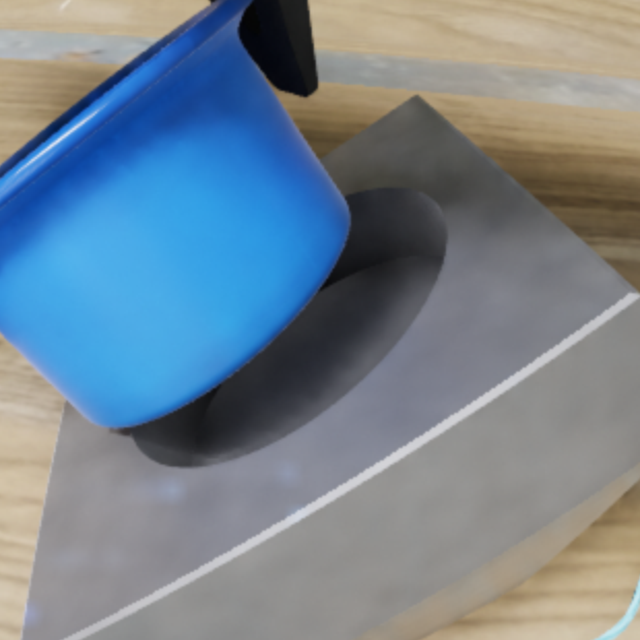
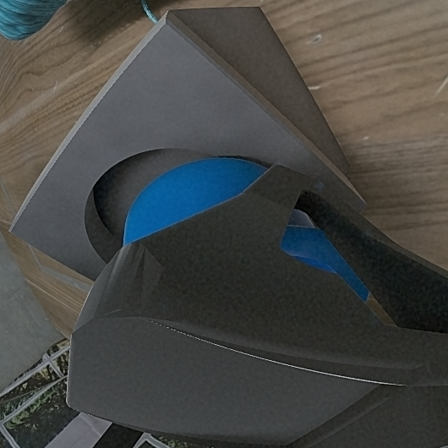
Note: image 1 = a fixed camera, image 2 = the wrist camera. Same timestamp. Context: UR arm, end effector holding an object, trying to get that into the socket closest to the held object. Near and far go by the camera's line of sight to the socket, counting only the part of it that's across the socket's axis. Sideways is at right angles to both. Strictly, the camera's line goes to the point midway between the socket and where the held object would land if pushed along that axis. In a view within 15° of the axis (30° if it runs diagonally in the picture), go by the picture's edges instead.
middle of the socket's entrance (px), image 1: [277, 313]
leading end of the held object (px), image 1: [215, 309]
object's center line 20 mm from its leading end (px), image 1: [150, 230]
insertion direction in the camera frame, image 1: [0.52, 0.76, 0.40]
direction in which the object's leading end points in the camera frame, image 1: [0.55, 0.77, 0.33]
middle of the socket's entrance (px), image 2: [174, 229]
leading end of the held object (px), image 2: [212, 229]
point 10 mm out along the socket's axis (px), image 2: [175, 247]
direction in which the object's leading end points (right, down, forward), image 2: [-0.24, -0.49, 0.84]
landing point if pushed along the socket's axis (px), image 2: [211, 223]
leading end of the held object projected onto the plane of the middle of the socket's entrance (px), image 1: [226, 321]

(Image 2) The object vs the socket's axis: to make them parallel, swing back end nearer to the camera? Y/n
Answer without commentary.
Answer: yes

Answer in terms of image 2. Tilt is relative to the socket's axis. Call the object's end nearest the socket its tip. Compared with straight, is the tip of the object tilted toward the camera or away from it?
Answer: The tip is tilted 2° toward the camera.

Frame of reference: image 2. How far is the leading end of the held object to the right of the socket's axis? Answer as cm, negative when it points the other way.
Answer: 1.43

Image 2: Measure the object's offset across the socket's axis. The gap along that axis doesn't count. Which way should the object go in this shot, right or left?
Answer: It should go left.

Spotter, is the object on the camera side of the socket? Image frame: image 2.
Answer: Yes

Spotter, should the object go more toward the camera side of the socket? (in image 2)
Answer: No

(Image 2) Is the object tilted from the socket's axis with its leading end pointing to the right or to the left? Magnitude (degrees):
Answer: 3 degrees left

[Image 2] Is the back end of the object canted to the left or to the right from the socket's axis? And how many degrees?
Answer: 3 degrees right

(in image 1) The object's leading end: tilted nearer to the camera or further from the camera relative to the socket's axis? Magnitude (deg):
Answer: 4 degrees nearer

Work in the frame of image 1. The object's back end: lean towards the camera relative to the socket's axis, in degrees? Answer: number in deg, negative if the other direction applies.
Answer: -4
